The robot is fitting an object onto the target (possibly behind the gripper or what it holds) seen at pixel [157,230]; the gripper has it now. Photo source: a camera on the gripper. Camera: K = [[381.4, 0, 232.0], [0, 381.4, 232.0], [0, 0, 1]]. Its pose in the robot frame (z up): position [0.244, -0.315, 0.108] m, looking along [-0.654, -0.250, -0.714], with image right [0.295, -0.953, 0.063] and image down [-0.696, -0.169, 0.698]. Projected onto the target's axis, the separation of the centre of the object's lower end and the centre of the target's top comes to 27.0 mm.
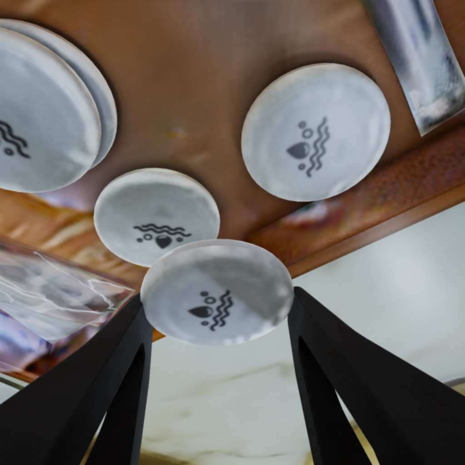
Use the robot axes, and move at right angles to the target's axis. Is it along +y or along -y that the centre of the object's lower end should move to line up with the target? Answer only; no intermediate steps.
+y
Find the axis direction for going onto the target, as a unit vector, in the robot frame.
[0.00, 0.00, -1.00]
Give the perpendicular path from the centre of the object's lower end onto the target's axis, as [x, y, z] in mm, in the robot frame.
[-7.4, 18.4, 0.0]
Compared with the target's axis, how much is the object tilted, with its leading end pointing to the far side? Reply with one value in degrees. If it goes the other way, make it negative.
0
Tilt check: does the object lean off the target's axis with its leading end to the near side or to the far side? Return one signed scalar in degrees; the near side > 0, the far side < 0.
0
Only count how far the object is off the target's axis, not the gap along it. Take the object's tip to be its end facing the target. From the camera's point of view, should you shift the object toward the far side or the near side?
The far side
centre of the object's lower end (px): [217, 287]
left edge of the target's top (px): [94, 228]
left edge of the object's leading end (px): [142, 286]
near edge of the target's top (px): [155, 181]
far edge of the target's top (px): [159, 270]
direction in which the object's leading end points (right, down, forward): [-0.06, -0.70, 0.71]
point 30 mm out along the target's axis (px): [149, 302]
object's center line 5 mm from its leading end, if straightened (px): [218, 301]
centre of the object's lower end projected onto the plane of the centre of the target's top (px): [214, 224]
